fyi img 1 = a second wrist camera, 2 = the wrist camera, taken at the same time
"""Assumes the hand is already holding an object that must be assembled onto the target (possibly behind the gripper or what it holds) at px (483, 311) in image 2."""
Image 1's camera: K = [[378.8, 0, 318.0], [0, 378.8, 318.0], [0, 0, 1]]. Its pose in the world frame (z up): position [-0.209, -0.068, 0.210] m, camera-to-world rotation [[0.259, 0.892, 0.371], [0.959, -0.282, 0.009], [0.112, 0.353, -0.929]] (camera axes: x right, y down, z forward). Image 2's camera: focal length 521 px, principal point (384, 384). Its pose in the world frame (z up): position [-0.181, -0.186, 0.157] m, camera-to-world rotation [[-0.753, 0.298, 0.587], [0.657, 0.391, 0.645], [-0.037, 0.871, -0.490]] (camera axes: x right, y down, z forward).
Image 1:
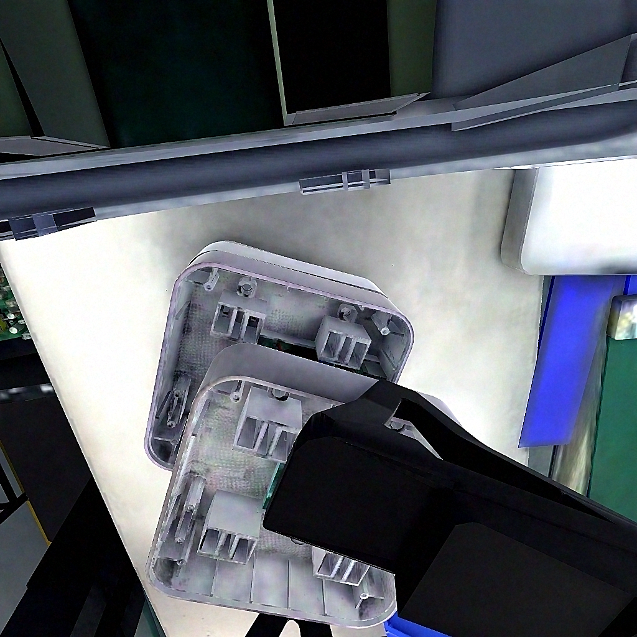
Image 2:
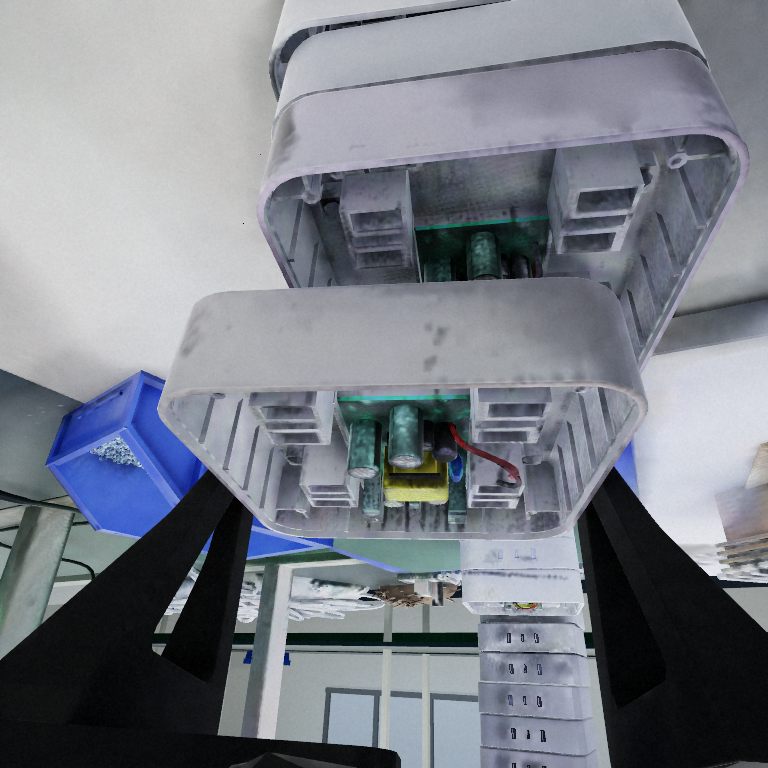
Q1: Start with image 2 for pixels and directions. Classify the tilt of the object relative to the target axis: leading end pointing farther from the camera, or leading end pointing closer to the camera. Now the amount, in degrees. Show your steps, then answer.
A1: If it were straight, the object would be seen about 63° from end-on
It's seen about 60° from end-on
Its tail end leans 63 - 60 = 3° closer to the camera, so its leading end points farther from the camera
Answer: Farther, 3 deg
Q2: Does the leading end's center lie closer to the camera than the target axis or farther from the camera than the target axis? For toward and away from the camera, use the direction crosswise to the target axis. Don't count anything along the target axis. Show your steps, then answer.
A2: Image 2: leading end at (406, 401), target at (483, 311)
Image 1: leading end at (306, 470), target at (277, 395)
Let g be the gap along the axis, d the offset away from image 2's camera, and s the offset to the right in image 2
s ≈ -20.6 mm
In image 2 it looks 22.2 mm out along the axis: 0.8 g + 0.6 d + 0.06 s = 22.2
In image 1 it looks 10.7 mm across the axis (right is positive): 0.95 d + 0.32 s = 10.7
Solving: g = 15.6 mm, d = 18.2 mm
Answer: Farther
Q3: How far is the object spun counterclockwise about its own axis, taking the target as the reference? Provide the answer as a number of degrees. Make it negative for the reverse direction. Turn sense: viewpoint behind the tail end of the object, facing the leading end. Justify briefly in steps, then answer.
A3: Across its leading end, its midline runs from (242, 404) to (583, 398)
Matched to the target, that would run from (245, 408) to (585, 394)
So it's rolled about 3° clockwise
Answer: -3
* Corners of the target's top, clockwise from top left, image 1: (177, 251), (425, 317), (349, 499), (137, 467)
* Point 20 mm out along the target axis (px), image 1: (278, 425)
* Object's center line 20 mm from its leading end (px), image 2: (405, 470)
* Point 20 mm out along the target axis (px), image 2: (488, 380)
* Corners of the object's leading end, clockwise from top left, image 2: (166, 291), (637, 271), (553, 469), (286, 469)
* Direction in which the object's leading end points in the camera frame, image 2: [0.04, -0.85, 0.53]
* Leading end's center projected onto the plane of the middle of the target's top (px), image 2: (407, 353)
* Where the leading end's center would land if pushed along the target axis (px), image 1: (303, 444)
